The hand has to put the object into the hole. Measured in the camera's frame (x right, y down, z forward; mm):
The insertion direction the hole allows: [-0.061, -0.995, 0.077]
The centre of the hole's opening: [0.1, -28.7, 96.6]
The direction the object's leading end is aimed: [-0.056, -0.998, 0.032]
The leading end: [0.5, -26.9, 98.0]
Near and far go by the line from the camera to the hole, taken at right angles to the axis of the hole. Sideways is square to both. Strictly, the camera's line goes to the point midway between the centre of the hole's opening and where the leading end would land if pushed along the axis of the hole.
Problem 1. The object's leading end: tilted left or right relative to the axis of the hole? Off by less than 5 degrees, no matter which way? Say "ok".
ok
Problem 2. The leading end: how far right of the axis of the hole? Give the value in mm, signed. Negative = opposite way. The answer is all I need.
0.2
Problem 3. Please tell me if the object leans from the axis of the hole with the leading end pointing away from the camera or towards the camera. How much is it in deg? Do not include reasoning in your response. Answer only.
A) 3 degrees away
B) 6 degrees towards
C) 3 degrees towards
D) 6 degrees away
C
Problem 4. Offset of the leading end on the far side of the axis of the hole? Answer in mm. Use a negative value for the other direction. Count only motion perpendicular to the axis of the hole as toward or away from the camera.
1.6
